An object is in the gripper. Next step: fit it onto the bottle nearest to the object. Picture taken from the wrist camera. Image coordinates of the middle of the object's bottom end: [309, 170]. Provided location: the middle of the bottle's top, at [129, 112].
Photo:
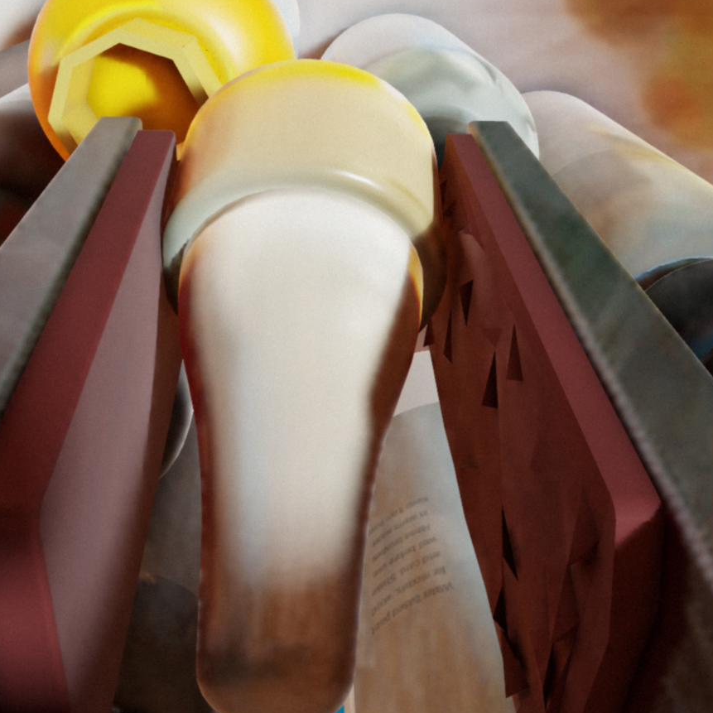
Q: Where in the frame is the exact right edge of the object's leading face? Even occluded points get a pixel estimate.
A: [435, 173]
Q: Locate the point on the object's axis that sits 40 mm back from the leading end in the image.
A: [280, 606]
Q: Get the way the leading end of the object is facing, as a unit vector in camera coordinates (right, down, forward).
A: [0.03, -0.61, 0.79]
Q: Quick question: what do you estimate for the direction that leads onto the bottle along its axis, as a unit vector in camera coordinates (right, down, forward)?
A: [0.00, -0.33, 0.95]
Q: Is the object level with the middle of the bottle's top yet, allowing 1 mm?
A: No
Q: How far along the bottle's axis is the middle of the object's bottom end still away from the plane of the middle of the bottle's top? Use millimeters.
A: 16 mm
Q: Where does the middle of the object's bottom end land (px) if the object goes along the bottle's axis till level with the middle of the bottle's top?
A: [309, 130]
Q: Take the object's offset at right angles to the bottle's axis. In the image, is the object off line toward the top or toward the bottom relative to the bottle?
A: Toward the bottom
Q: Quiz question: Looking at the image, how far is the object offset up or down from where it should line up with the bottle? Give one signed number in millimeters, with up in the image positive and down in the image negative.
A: -2 mm
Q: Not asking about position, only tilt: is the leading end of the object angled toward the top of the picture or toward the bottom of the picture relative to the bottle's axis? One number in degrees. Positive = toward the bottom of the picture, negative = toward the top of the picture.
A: -19
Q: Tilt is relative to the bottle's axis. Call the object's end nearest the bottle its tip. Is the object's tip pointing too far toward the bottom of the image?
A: No
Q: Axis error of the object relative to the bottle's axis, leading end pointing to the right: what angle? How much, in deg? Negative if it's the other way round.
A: 2
